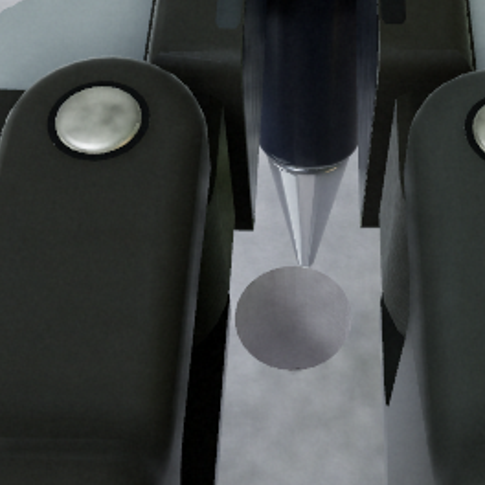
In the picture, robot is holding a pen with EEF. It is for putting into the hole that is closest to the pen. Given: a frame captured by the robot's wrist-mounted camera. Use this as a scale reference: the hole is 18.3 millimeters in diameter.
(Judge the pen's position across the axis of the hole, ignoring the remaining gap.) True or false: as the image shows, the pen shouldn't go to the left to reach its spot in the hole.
False

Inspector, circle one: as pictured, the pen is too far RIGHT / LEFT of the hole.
Right

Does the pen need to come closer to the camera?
No.

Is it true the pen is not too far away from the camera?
Yes

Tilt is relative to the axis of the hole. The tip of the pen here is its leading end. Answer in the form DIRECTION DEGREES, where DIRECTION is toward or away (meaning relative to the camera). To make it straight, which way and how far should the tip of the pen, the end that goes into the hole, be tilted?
away 16

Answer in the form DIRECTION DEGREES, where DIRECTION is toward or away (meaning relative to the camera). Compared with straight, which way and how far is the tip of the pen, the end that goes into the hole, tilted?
toward 16
